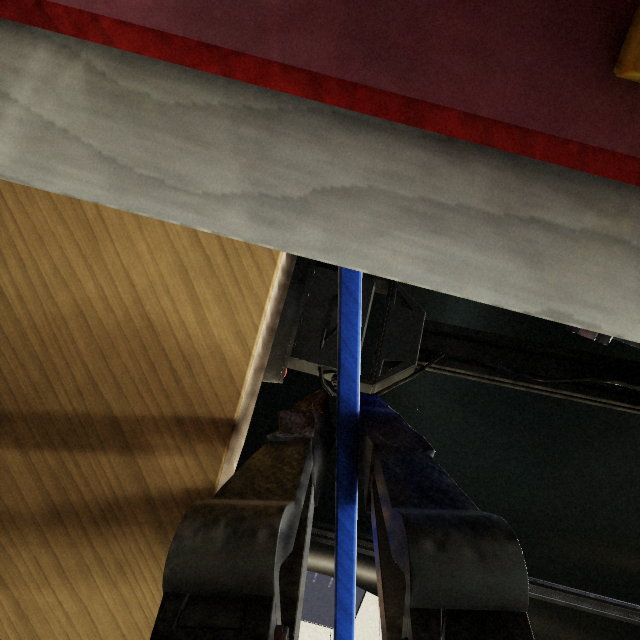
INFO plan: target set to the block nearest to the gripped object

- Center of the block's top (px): (256, 382)
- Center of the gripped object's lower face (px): (340, 358)
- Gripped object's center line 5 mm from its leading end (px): (353, 358)
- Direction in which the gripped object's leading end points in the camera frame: [-1.00, -0.02, 0.04]
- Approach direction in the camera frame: [-0.96, -0.28, -0.04]
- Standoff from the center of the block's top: 2.9 cm
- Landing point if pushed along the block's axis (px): (269, 338)
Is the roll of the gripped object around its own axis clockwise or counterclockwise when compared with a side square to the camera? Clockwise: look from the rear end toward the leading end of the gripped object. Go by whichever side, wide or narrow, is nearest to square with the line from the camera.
Counterclockwise
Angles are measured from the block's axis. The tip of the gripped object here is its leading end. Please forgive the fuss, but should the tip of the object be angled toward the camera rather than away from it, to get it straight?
Yes
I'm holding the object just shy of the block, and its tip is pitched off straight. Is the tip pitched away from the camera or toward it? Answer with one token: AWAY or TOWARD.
AWAY
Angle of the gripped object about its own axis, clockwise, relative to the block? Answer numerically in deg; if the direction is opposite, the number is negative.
2
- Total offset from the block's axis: 1.8 cm
